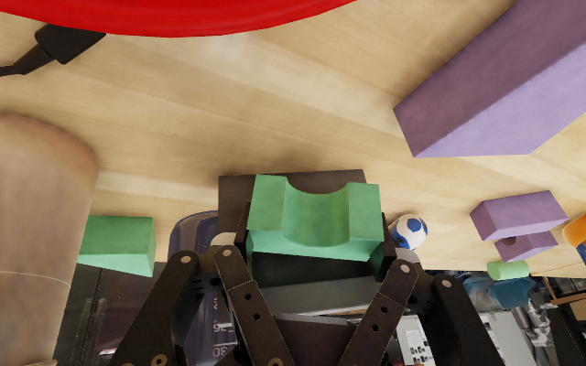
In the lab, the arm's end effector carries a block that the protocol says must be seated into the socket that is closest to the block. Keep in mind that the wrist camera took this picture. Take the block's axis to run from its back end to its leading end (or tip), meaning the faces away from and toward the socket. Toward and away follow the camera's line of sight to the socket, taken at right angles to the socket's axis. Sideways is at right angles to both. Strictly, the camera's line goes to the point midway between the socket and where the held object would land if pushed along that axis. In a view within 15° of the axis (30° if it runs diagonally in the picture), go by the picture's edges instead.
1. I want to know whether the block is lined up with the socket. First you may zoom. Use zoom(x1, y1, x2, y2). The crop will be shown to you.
zoom(170, 90, 410, 330)
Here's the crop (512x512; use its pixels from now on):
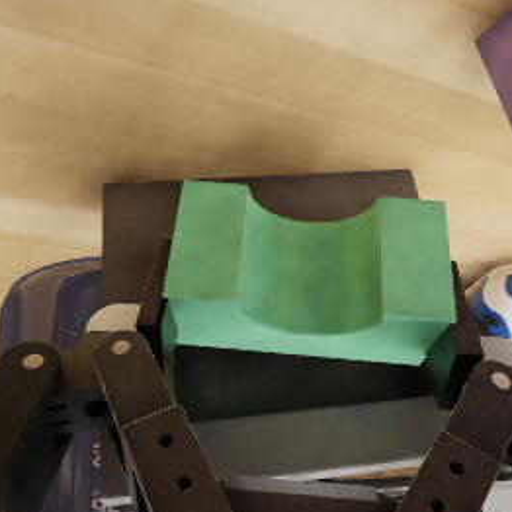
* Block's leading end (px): x=300, y=298
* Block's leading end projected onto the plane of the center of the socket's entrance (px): x=297, y=305
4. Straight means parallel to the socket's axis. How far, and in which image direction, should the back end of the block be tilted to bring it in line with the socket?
4° to the right
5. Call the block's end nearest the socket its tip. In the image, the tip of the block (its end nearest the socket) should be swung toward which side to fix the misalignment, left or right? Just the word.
left
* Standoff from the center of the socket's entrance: 5.7 mm
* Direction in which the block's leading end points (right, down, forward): [-0.03, 0.53, 0.85]
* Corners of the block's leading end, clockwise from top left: x=192, y=238, x=413, y=257, x=420, y=366, x=175, y=344
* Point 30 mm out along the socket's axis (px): x=315, y=305
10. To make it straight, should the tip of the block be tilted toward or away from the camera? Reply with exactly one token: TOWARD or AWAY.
TOWARD
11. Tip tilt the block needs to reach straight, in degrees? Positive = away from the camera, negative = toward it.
-2°
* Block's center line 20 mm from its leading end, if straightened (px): x=311, y=271
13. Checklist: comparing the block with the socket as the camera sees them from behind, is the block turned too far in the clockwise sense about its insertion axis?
Yes
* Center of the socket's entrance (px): x=298, y=341
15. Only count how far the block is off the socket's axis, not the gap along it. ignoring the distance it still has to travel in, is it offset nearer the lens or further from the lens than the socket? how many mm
further from the lens, 11.0 mm
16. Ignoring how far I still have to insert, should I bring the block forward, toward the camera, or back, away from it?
I should bring it forward.
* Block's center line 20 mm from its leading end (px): x=305, y=272
